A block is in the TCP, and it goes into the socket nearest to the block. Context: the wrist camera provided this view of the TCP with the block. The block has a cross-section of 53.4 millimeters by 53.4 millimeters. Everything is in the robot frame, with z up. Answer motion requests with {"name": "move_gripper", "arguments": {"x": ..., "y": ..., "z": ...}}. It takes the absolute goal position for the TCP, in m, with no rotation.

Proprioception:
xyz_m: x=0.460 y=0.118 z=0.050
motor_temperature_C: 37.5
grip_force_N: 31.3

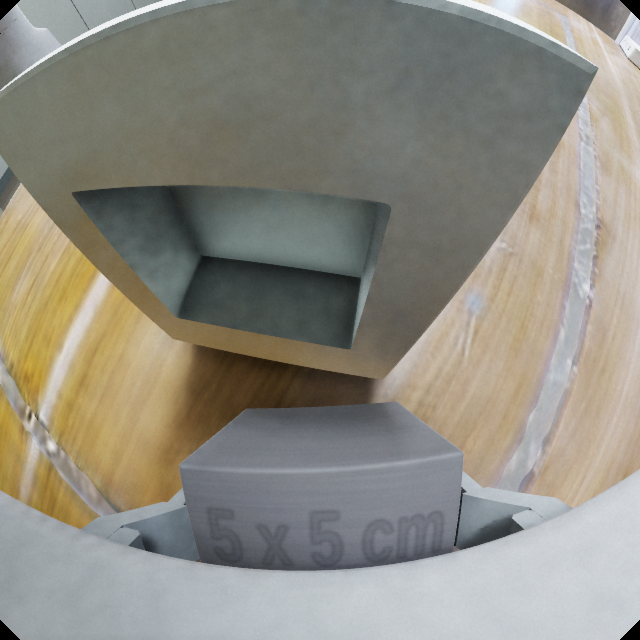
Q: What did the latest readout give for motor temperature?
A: 37.5 C
